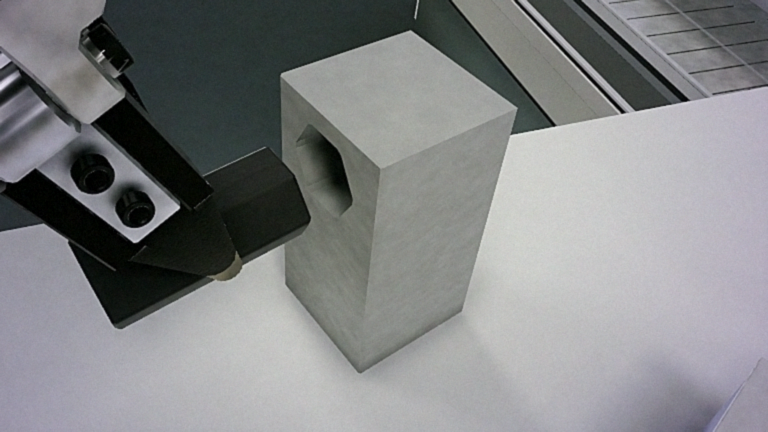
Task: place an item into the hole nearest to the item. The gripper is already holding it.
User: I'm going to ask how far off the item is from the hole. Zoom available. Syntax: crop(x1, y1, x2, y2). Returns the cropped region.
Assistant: crop(0, 0, 410, 410)
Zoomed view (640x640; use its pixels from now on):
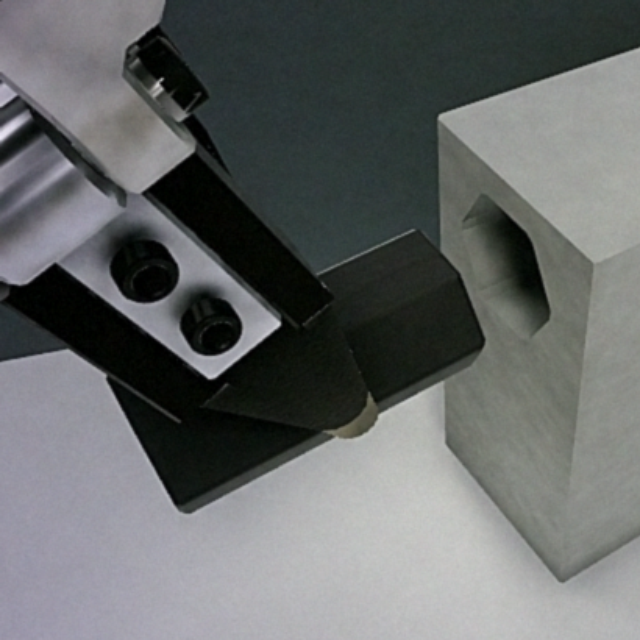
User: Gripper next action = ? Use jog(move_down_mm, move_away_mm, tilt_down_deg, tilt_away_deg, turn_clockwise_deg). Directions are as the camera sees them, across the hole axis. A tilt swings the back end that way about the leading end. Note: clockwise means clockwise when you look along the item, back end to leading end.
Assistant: jog(-0.4, 0.1, -3, -6, 0)
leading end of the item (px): (448, 296)
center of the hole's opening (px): (504, 269)
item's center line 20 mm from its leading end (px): (324, 357)
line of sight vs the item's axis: 74 deg
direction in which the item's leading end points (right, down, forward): [0.81, -0.44, 0.38]
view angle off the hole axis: 64 deg
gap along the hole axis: 10.1 mm
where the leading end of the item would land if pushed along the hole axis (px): (505, 271)
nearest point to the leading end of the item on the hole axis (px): (447, 293)
